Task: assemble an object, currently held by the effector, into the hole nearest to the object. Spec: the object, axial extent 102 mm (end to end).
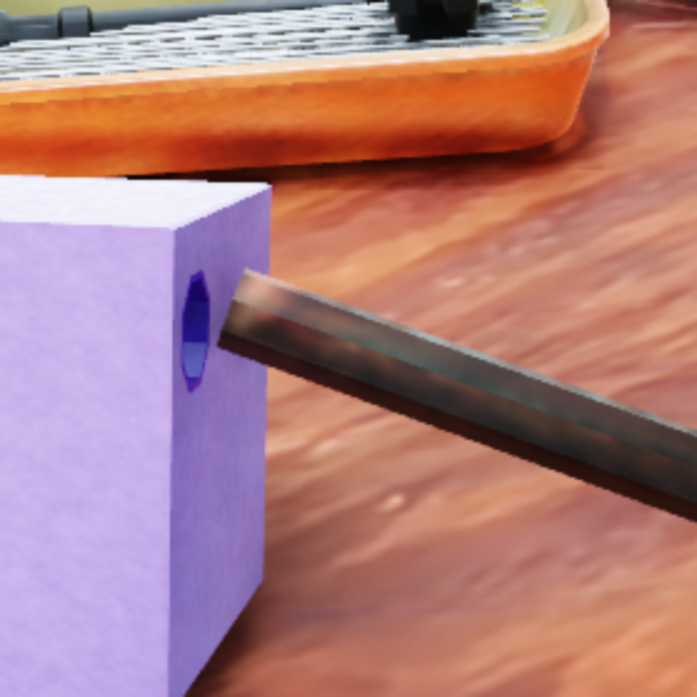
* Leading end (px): (230, 307)
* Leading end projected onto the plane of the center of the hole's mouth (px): (193, 305)

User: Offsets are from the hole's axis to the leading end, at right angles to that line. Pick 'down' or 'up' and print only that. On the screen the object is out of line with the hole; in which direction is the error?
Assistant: up

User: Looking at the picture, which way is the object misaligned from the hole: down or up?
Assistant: Up
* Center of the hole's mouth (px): (195, 331)

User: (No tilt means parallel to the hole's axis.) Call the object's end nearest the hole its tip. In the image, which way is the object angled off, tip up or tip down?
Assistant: Tip up

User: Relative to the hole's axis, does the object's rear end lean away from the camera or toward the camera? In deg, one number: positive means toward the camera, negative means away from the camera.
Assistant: -11

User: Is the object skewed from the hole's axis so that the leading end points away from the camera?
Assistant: No
